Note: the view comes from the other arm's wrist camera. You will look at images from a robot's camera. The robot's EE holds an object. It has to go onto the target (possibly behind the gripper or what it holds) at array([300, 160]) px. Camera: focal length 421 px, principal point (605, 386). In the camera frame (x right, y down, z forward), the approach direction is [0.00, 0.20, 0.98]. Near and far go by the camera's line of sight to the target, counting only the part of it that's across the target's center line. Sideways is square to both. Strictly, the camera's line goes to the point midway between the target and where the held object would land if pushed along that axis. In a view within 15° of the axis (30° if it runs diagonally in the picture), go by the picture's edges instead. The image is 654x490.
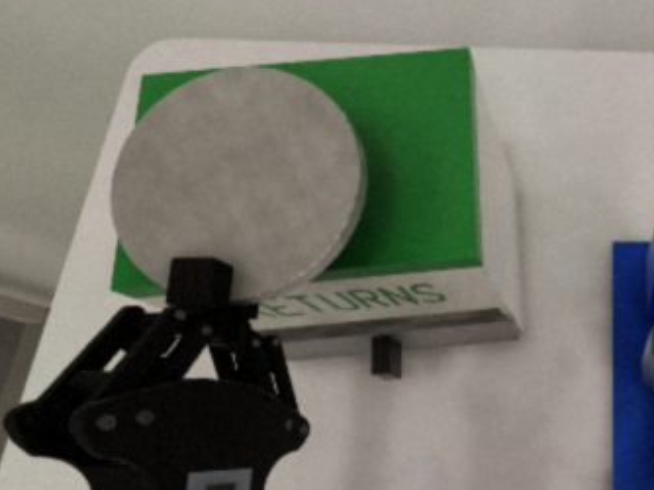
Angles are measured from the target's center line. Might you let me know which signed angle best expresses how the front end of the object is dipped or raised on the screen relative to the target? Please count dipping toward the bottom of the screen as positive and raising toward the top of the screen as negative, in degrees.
-4°
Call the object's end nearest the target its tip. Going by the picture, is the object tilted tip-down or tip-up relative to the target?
tip-up
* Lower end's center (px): (246, 187)
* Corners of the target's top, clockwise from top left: (140, 73), (469, 46), (478, 257), (108, 291)
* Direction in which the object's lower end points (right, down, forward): [0.02, 0.13, 0.99]
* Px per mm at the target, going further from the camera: 1.7
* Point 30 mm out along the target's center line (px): (250, 110)
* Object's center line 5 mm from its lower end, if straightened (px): (236, 179)
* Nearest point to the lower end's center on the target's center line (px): (261, 120)
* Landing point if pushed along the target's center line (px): (289, 221)
